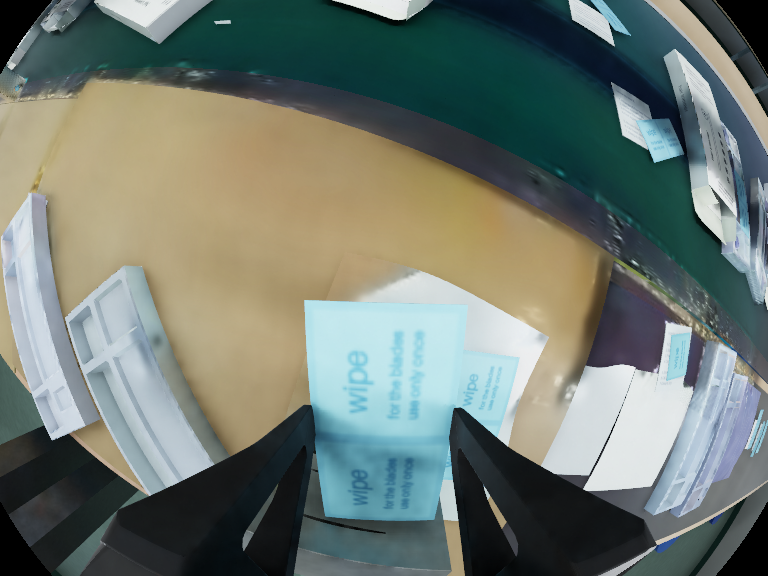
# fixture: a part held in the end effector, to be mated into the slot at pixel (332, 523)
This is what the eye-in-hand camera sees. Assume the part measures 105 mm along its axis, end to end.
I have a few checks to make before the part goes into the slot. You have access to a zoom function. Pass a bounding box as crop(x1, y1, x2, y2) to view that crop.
crop(240, 136, 680, 576)
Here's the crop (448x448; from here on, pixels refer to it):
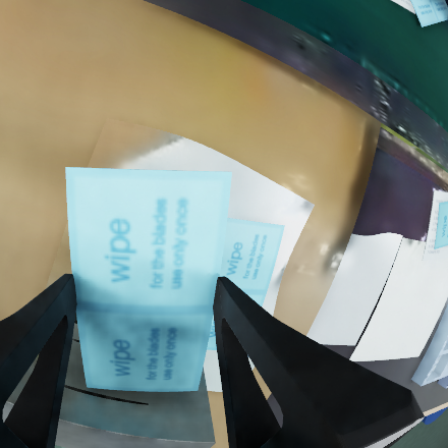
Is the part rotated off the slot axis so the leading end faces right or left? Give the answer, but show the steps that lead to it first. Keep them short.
Leading end at [142, 390]
50 mm back along its center line: [144, 314]
If it were straight, that would be at [181, 320]
The difference has a component of 35.8 px left
At about 2.68 px/mm, that's 35.8 / 2.68 = 13.4 mm
Its rear end leans asin(13.4 / 50) = 16° that way, so its leading end points right
Answer: Right
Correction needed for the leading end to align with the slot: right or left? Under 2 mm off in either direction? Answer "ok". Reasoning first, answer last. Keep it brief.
Leading end at [142, 390], slot at [94, 394]
Gap along the axis ≈ 7.5 mm
Pushed straight in, it lands at [137, 398]
Its miss has a component of 40.6 px right
Scale that way ≈ 2.14 px/mm
Offset = 40.6 / 2.14 = 19.0 mm
Answer: Left
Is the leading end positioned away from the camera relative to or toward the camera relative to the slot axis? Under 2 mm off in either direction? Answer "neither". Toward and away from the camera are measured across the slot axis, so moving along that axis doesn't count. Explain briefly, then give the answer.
Leading end at [142, 390], slot at [94, 394]
Gap along the axis ≈ 7.5 mm
Pushed straight in, it lands at [137, 398]
Its miss has a component of 13.6 px away from the camera
Scale that way ≈ 1.61 px/mm
Offset = 13.6 / 1.61 = 8.4 mm
Answer: Away
